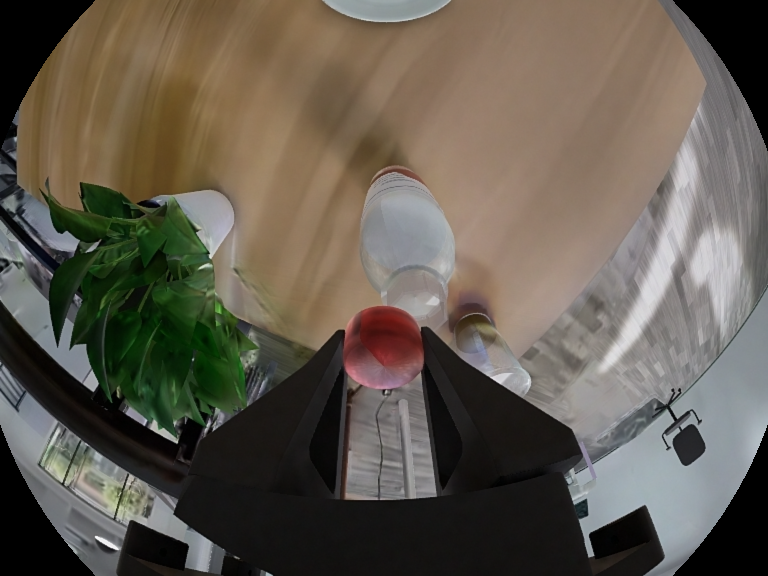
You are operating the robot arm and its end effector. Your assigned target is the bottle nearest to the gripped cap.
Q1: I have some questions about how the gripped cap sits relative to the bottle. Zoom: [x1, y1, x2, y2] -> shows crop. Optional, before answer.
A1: [290, 260, 480, 450]
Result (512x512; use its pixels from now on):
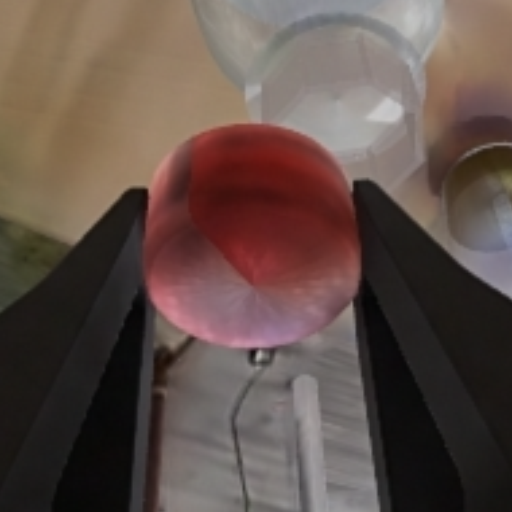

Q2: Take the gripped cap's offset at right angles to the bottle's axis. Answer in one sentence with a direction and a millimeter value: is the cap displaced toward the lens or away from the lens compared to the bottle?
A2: It is displaced 6 mm away from the lens.

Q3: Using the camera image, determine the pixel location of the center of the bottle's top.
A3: [344, 147]

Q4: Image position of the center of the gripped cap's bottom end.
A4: [250, 205]

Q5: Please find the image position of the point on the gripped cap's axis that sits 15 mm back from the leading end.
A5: [253, 276]

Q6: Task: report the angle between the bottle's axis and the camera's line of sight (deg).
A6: 39°

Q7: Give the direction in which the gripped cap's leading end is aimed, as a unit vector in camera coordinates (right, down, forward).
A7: [-0.03, -0.54, 0.84]

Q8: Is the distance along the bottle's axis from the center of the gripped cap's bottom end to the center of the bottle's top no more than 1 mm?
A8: no

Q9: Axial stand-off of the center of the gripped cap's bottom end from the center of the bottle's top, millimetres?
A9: 5 mm

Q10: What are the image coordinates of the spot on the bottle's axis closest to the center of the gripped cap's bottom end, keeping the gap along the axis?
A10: [348, 169]

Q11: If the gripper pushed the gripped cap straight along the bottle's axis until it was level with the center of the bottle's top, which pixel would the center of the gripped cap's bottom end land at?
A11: [250, 183]
